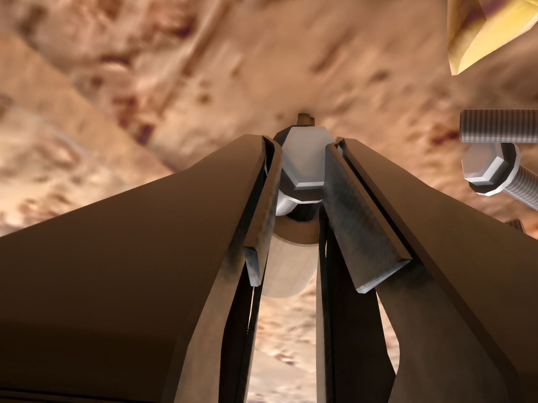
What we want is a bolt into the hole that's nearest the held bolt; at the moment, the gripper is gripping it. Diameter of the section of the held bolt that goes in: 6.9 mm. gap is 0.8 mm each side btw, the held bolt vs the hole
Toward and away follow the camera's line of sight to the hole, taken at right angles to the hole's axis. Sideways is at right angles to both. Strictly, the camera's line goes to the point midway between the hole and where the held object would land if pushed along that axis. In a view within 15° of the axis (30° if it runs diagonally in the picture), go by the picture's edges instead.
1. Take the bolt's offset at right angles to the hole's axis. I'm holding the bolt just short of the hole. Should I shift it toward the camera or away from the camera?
I should shift it away from the camera.
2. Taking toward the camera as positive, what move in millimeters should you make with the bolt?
-3.4 mm
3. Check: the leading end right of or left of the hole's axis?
left
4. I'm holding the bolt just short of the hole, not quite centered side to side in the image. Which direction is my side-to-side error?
Leftward.
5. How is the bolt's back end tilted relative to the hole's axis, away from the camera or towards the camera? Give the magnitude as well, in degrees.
towards, 20°
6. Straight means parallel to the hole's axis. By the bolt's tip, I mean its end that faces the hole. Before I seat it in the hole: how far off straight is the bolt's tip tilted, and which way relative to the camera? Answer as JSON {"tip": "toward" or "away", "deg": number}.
{"tip": "away", "deg": 20}
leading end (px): (278, 199)
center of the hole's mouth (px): (299, 204)
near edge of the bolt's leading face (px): (270, 214)
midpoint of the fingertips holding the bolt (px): (300, 179)
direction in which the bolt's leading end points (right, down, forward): [-0.19, 0.27, 0.94]
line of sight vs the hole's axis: 40°
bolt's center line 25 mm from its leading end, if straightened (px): (316, 109)
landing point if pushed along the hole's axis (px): (274, 208)
